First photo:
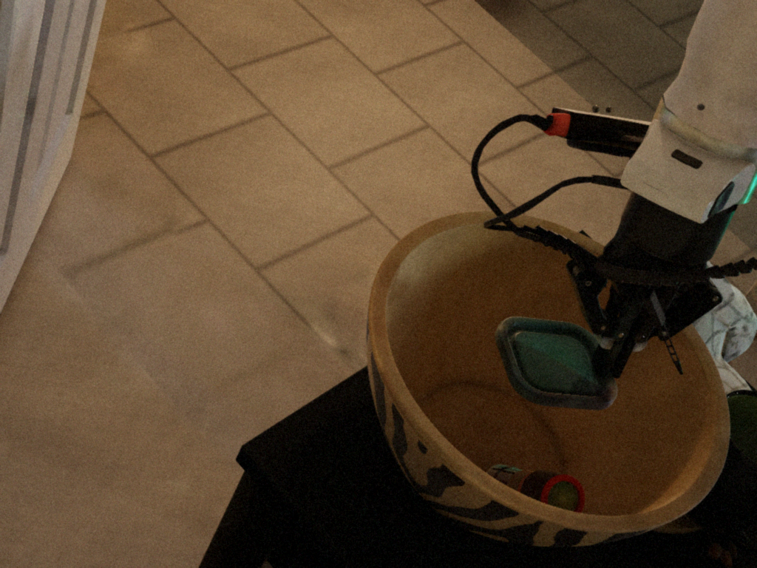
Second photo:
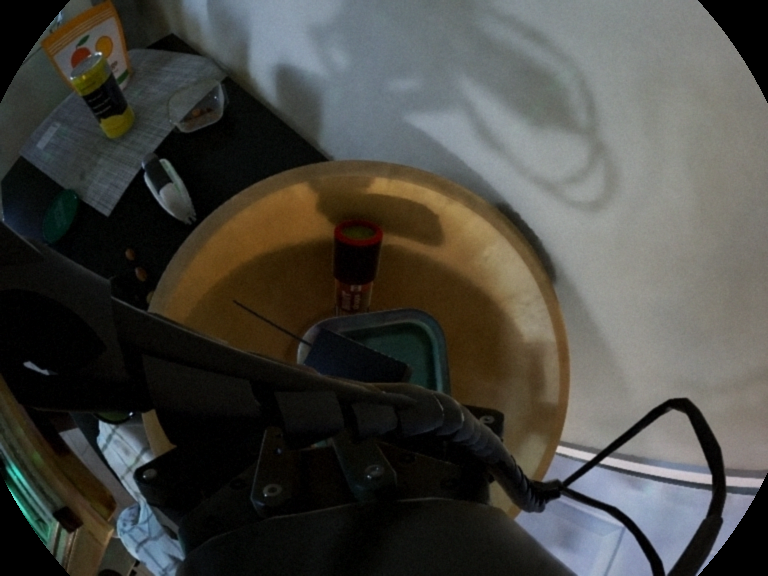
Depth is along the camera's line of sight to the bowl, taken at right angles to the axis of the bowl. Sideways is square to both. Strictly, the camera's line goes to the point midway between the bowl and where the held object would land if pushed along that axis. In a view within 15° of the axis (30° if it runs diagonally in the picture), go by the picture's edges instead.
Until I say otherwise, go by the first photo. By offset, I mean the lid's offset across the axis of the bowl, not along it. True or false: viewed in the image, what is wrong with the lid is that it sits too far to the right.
True
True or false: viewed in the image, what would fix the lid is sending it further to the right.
False
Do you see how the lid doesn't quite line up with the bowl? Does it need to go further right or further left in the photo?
It needs to go further left.
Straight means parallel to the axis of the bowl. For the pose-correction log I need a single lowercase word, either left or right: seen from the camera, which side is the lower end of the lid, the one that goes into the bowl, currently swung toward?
right
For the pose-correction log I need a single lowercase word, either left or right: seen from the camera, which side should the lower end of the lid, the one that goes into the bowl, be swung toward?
left
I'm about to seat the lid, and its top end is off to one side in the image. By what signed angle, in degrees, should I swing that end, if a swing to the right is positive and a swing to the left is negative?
5°
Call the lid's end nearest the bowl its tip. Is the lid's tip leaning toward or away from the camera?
It's leaning toward the camera.
